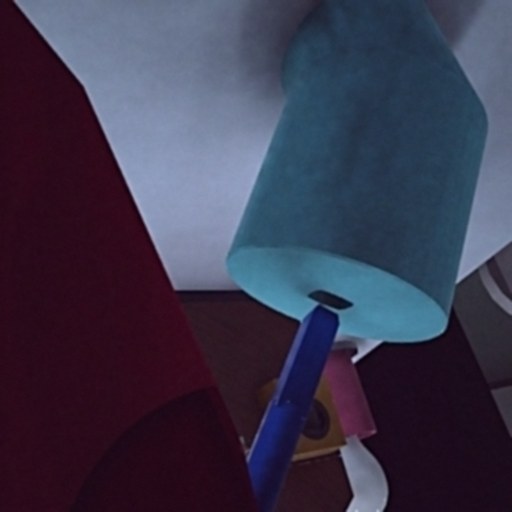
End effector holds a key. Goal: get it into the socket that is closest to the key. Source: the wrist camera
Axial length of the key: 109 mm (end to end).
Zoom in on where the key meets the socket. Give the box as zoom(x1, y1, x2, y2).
zoom(260, 250, 410, 400)
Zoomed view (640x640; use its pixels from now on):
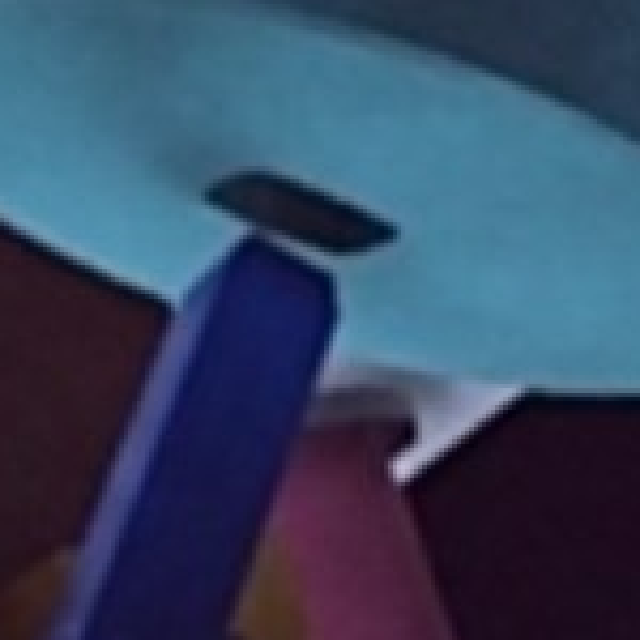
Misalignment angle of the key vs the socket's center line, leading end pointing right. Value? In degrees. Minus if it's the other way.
3
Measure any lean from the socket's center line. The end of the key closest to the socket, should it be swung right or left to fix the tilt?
It should be swung left.
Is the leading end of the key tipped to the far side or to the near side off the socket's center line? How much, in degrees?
Far side, 11 degrees
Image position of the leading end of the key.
[274, 266]
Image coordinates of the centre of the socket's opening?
[299, 214]
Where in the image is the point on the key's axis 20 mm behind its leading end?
[169, 548]
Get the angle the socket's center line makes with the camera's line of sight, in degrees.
72 degrees
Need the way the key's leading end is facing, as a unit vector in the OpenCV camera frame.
[0.37, -0.78, 0.51]
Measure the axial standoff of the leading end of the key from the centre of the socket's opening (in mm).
3.2 mm
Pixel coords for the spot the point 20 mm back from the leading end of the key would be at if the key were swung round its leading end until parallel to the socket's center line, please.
[183, 571]
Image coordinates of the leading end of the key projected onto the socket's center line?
[285, 260]
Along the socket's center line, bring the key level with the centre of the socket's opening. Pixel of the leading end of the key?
[288, 220]
